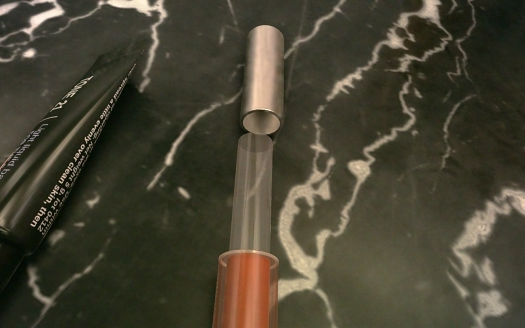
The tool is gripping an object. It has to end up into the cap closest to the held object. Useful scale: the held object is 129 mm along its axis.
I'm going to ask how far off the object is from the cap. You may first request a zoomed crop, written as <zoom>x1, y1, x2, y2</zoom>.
<zoom>170, 90, 340, 260</zoom>
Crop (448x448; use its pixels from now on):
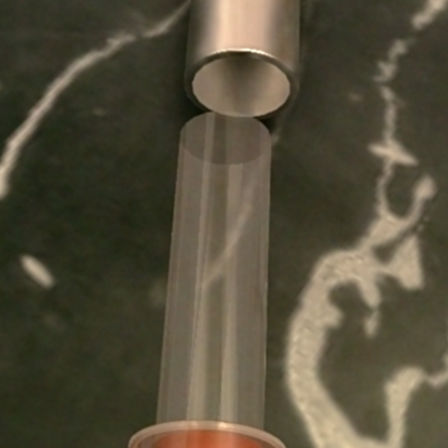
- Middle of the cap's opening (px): (241,87)
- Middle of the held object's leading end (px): (225,138)
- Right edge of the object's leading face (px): (271,141)
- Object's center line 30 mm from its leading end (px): (211,382)
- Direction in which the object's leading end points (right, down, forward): [0.04, -0.84, 0.54]
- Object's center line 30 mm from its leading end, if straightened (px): (211,384)
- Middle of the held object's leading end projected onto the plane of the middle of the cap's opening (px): (229,77)

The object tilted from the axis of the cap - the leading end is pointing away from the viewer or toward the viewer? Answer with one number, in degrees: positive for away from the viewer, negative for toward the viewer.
1

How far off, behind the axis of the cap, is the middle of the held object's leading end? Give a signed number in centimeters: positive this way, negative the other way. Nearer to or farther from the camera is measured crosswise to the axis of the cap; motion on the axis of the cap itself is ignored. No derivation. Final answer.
-0.20

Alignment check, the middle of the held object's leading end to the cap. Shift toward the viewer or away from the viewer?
Away
